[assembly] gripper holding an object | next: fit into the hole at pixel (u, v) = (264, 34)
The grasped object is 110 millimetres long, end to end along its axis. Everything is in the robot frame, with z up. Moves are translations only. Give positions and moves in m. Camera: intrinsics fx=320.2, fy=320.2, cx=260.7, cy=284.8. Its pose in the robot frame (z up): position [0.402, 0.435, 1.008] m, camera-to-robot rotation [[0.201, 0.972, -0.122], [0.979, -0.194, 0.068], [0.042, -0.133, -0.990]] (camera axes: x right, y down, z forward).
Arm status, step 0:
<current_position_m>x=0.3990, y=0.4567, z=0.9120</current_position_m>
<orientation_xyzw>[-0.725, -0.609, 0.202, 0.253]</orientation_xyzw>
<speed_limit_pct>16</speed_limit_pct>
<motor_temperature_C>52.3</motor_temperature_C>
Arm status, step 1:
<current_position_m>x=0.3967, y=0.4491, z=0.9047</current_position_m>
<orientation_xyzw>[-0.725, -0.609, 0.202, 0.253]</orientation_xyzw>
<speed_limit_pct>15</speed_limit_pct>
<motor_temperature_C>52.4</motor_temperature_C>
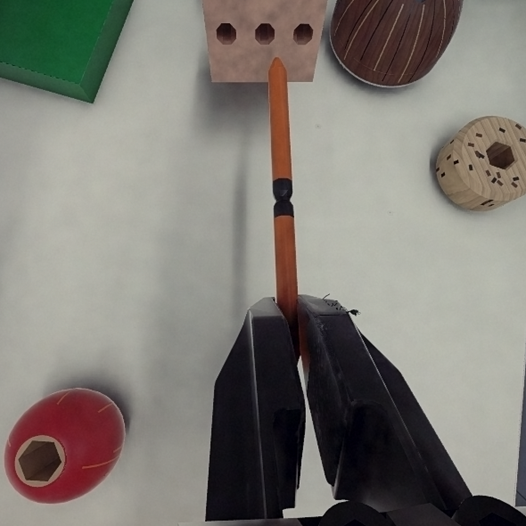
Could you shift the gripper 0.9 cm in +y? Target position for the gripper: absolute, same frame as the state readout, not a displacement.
x=0.3967, y=0.4581, z=0.9047
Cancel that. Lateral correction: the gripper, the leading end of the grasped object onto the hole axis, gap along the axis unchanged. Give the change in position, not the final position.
x=0.0008, y=-0.0032, z=-0.0053
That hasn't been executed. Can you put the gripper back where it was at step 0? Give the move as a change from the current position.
x=0.0023, y=0.0076, z=0.0073
